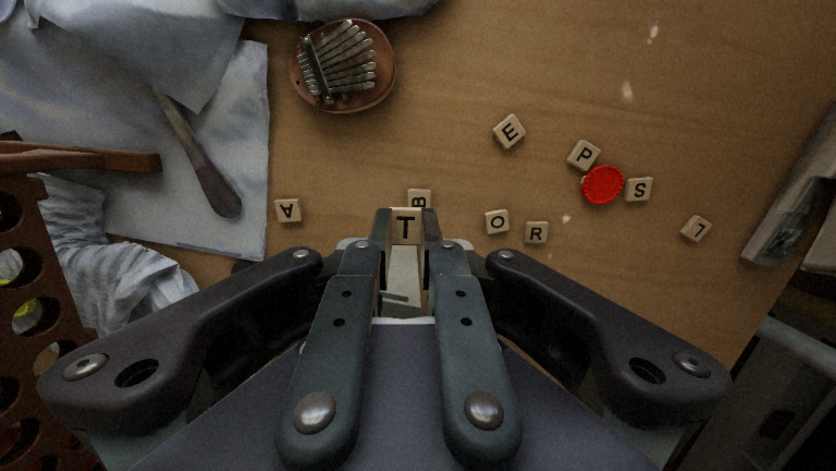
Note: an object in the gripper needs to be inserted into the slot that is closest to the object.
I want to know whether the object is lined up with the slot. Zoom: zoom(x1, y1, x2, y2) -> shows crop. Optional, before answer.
zoom(310, 170, 470, 330)
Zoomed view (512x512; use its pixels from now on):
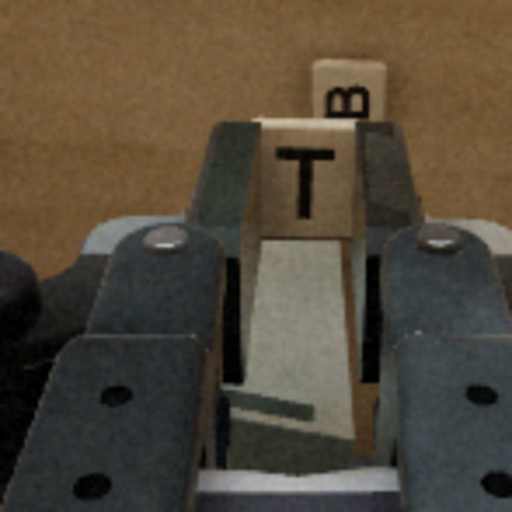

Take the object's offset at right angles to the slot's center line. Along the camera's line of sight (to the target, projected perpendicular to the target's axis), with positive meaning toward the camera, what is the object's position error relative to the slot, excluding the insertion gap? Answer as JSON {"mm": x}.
{"mm": 6.2}

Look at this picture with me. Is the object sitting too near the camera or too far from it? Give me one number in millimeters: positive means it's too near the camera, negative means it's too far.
+6.2 mm

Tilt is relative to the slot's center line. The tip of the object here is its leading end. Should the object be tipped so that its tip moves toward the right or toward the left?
Its tip should move toward the left.

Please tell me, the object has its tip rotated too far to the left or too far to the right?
Too far to the right.

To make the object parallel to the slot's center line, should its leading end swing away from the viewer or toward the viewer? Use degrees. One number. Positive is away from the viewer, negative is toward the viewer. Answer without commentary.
+3

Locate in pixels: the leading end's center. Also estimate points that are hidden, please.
[305, 238]

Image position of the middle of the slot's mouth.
[259, 403]

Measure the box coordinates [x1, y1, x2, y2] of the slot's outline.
[201, 384, 315, 423]

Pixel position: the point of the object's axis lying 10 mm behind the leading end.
[307, 177]

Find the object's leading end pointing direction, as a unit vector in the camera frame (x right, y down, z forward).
[-0.03, 0.96, 0.27]

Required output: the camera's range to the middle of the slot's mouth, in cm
16.3 cm

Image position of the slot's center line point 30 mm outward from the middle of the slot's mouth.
[296, 251]

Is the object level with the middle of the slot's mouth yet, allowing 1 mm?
no

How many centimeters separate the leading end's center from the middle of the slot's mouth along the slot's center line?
3.51 cm

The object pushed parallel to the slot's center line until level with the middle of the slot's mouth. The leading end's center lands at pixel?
[260, 424]

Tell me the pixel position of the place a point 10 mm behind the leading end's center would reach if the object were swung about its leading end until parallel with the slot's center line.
[320, 180]
